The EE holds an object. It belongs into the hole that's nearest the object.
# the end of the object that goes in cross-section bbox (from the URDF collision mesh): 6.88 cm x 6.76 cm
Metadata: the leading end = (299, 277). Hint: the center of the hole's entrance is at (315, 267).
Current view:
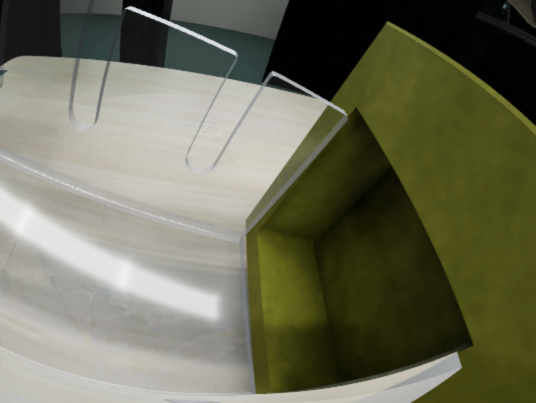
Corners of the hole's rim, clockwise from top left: (356, 106), (473, 345), (271, 393), (257, 231)
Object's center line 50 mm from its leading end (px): (103, 233)
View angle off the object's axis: 54°
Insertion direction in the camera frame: [0.87, 0.30, 0.40]
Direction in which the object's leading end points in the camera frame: [0.83, 0.33, 0.45]
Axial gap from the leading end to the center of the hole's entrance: 5.7 mm
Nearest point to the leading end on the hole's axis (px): (298, 265)
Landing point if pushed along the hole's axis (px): (316, 278)
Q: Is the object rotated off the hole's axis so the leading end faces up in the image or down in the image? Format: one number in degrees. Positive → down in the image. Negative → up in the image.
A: 1
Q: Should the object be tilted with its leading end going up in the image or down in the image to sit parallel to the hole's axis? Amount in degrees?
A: Up, 1°
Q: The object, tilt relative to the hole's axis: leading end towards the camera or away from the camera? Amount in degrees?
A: Away, 4°
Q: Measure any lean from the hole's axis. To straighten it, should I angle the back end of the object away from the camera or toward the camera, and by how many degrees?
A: Away from the camera, 4 degrees
